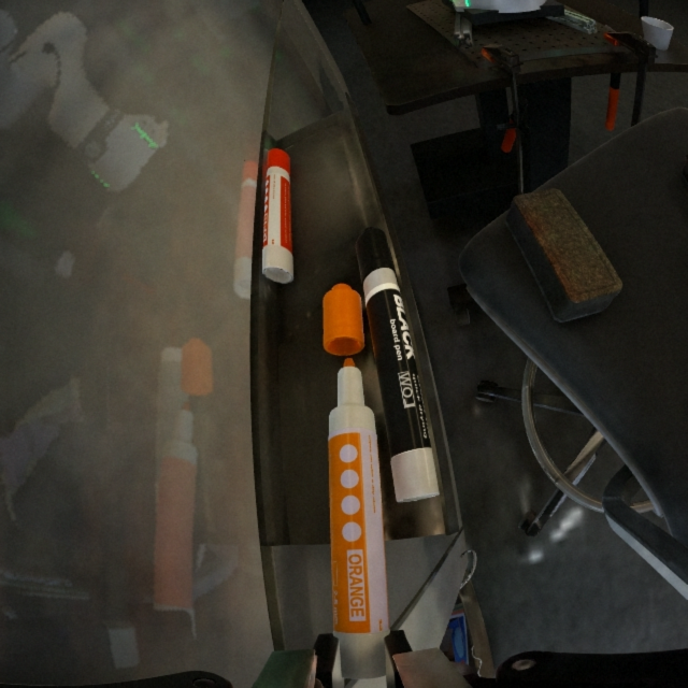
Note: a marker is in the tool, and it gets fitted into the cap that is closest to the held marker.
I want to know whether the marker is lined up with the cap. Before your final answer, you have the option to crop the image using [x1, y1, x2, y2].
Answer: [280, 300, 410, 430]
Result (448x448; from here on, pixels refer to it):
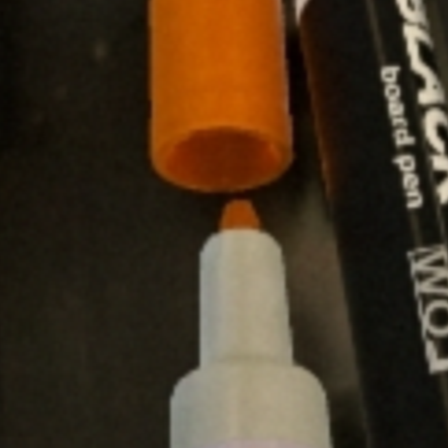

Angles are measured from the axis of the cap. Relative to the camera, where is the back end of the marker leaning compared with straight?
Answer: Toward the camera

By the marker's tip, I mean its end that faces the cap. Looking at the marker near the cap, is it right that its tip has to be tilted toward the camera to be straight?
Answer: Yes

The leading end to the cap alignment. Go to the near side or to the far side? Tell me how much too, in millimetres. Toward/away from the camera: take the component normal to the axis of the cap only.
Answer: far side, 5 mm

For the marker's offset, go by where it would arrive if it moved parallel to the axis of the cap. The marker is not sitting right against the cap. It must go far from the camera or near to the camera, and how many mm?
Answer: Far from the camera, by 5 mm.

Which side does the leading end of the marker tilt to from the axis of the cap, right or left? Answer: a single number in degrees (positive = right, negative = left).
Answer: 0

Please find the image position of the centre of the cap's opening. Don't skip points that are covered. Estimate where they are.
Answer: [221, 160]

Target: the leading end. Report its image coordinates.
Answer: [238, 203]

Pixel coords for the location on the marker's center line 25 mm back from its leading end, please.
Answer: [244, 391]

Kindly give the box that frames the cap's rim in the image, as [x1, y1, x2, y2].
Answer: [167, 133, 277, 185]

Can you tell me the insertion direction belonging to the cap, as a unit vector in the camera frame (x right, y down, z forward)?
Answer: [-0.02, -0.88, 0.47]

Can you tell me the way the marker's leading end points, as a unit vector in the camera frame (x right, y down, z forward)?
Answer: [-0.02, -0.78, 0.62]

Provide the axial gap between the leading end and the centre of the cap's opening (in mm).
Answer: 8 mm

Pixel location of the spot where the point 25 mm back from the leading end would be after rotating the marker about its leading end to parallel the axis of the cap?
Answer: [245, 406]

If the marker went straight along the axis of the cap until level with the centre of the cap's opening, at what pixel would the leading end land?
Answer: [236, 141]
